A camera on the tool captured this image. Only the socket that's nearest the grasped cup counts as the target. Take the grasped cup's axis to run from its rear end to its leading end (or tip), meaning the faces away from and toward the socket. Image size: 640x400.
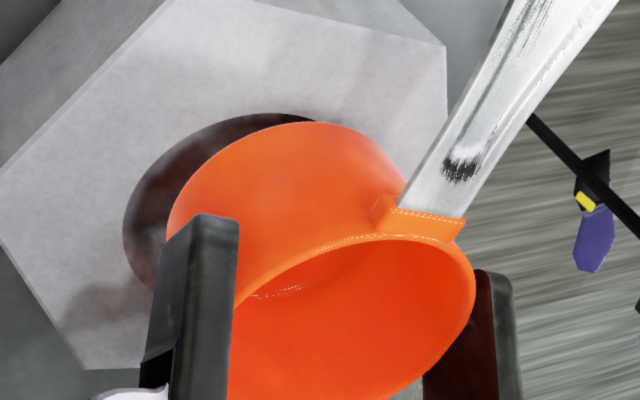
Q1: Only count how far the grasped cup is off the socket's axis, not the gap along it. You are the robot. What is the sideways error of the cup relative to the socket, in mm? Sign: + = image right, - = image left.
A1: +7 mm
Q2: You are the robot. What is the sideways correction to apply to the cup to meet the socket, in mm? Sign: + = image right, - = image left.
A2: -7 mm
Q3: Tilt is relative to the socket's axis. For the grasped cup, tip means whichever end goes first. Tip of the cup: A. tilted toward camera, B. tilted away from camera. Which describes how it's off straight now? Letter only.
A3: A
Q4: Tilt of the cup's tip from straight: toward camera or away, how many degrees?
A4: Toward, 3°
